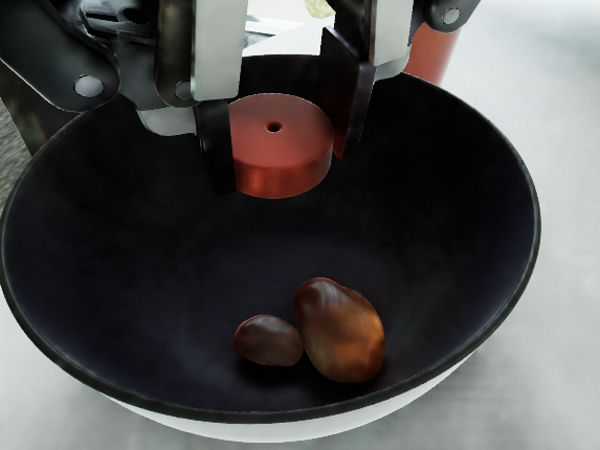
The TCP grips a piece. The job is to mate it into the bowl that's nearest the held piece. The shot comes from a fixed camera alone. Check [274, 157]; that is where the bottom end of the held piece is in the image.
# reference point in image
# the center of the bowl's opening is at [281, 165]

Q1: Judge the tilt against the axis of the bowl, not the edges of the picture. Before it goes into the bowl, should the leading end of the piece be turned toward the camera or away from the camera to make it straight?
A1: toward
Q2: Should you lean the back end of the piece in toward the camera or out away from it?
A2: away
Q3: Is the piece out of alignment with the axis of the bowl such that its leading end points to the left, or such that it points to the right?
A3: left
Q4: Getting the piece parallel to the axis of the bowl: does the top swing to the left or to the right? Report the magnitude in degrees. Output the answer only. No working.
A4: left, 2°
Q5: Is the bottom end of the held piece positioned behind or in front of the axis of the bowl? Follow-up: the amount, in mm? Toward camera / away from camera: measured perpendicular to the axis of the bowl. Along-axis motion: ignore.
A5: in front, 0.9 mm
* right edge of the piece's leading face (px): [330, 156]
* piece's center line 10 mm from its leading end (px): [273, 134]
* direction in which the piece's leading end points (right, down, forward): [-0.09, 0.67, 0.73]
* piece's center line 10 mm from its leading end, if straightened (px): [272, 132]
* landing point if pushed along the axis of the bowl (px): [274, 167]
